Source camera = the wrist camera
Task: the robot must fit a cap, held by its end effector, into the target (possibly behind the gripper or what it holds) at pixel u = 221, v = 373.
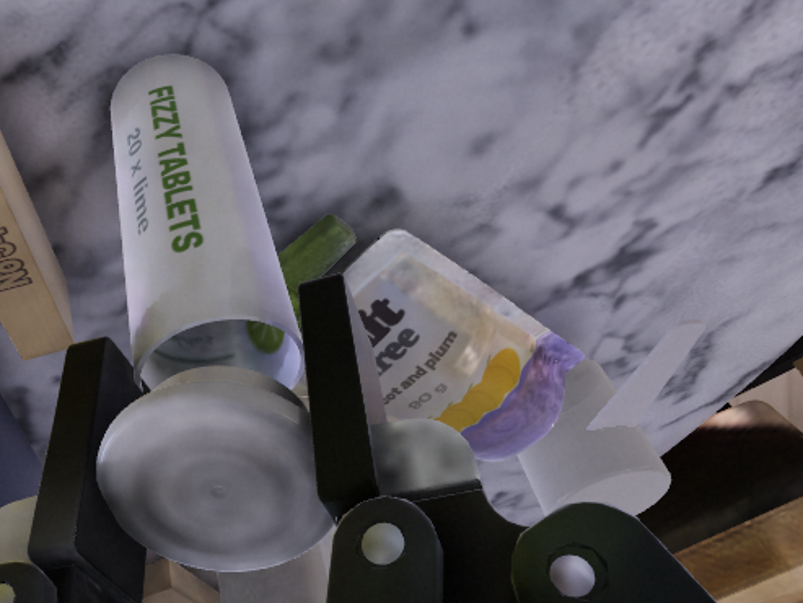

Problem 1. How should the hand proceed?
Tilt the cap's tail end 13 degrees right and 16 degrees to the far side, pivoting on its leading end. Move the cap 1.2 mm right and 5.9 mm to the far side. Then push it straight in.

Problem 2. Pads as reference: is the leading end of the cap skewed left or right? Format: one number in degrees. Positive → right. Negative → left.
0

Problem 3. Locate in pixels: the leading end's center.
(226, 437)

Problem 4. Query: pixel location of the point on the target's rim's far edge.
(229, 417)

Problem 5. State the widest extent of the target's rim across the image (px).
163 px

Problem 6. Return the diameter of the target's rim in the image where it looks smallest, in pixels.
97 px

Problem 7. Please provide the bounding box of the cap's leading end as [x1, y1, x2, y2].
[137, 365, 316, 501]

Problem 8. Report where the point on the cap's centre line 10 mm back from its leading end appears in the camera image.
(218, 487)

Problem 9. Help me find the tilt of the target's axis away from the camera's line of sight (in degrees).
53 degrees

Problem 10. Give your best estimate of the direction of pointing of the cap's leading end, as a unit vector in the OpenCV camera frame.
[0.09, -0.51, 0.85]

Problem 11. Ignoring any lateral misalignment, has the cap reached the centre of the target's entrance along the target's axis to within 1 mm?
no

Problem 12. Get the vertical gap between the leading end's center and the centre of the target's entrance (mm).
16.4 mm

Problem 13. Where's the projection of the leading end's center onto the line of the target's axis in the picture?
(237, 455)

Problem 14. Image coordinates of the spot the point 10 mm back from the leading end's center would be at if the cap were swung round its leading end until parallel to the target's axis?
(237, 497)

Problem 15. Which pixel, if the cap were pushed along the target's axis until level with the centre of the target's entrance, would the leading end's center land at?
(210, 353)
